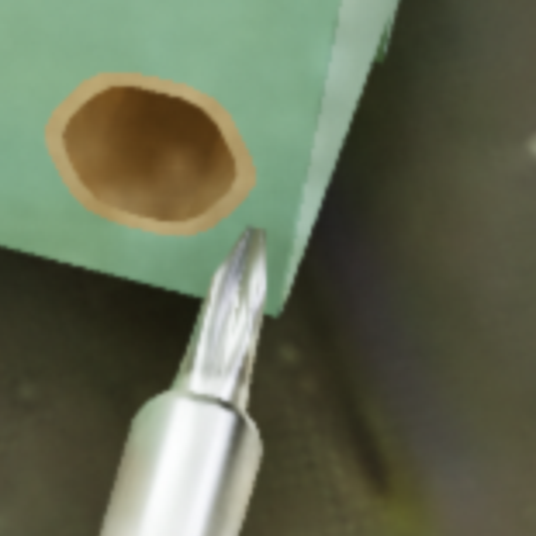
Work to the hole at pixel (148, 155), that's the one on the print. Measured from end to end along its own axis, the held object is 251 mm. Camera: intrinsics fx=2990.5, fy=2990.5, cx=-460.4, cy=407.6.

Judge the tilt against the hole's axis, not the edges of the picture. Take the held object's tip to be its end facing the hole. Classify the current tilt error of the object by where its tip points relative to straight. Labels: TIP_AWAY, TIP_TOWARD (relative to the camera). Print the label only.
TIP_TOWARD

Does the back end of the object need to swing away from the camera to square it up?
No

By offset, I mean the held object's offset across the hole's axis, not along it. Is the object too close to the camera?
No.

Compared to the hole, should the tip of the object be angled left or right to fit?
Right.

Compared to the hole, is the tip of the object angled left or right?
Left.

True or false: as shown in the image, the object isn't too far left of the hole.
True

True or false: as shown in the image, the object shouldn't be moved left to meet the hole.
False
